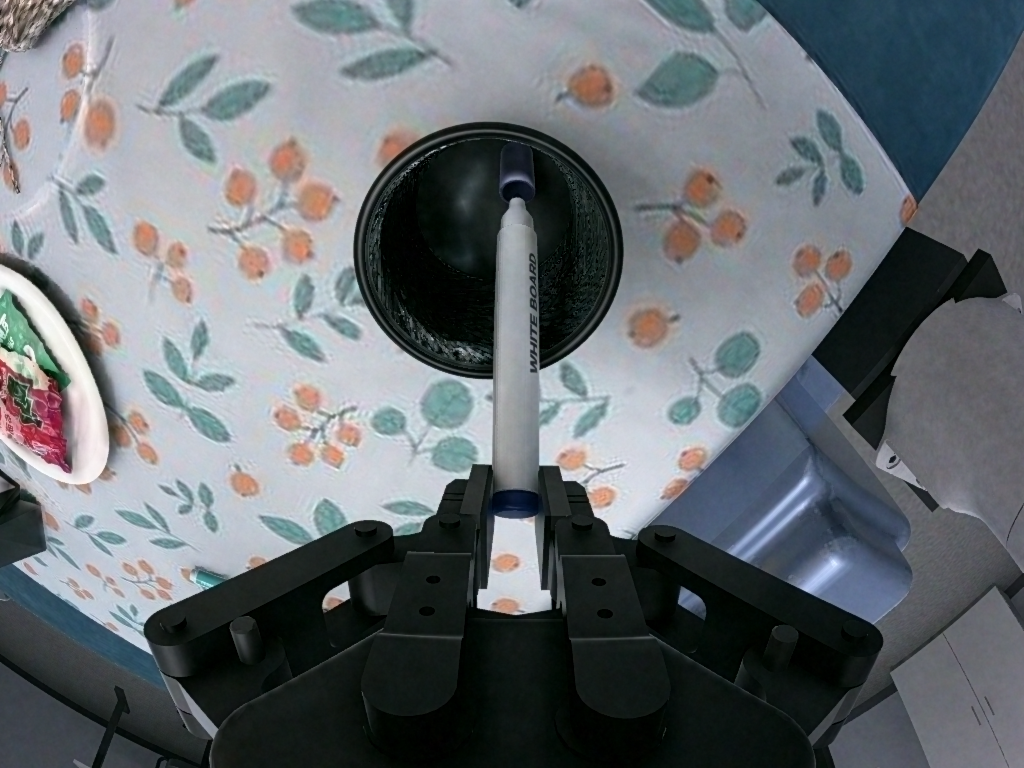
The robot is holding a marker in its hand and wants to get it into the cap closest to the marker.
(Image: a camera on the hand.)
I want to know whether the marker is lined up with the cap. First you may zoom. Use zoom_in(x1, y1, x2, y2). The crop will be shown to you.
zoom_in(440, 150, 550, 260)
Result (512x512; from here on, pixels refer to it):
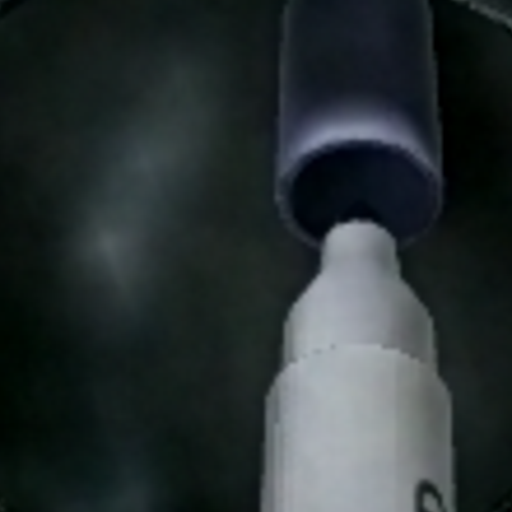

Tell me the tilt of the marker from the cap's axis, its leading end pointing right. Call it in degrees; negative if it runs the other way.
0.8

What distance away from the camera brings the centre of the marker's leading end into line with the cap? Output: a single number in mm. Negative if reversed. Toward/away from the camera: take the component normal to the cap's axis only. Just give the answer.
7.3

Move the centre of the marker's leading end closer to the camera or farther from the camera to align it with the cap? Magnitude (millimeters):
Farther, 7.3 mm
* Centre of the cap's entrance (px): (360, 198)
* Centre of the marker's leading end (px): (359, 204)
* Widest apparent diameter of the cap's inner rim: 142 px
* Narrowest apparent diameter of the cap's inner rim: 104 px
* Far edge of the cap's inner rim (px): (361, 250)
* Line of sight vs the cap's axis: 41.2°
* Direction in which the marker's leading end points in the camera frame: [0.01, -0.89, 0.46]
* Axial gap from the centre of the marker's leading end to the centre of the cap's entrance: 9.1 mm
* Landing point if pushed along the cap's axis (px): (358, 141)
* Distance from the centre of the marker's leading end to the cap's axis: 7.3 mm
